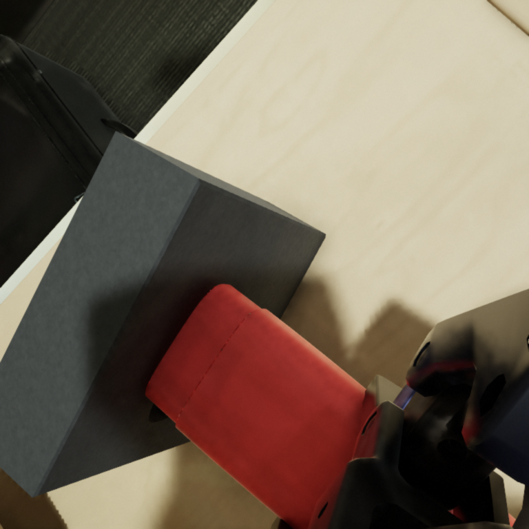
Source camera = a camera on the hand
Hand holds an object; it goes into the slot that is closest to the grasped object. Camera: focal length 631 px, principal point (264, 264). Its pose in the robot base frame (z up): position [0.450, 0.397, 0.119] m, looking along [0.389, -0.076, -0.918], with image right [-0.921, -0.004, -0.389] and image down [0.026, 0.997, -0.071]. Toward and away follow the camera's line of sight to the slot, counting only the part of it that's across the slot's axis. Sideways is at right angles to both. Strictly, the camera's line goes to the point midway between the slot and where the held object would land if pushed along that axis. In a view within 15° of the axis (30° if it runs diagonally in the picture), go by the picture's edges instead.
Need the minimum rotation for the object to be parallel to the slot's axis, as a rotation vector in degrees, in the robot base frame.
[1, 2, 5]

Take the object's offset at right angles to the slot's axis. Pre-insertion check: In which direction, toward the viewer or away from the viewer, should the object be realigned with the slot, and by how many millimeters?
Away from the viewer, 18 mm

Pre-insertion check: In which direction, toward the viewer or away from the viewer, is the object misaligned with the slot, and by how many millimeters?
Toward the viewer, 18 mm

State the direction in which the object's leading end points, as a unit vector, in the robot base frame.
[0.81, -0.59, 0.04]

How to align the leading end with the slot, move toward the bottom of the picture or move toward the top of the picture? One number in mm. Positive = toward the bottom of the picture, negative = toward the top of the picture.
6

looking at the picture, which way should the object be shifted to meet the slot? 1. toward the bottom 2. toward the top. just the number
1

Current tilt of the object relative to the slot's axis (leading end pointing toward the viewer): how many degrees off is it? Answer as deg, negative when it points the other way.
4

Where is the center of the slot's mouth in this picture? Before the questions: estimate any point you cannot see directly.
(189, 364)

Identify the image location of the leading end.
(187, 339)

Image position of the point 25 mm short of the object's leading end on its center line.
(251, 393)

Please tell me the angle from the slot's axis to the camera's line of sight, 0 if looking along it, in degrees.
67

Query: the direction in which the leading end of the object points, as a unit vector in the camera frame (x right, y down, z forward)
[-0.76, -0.57, 0.33]

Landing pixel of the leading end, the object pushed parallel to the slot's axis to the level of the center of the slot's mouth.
(181, 334)
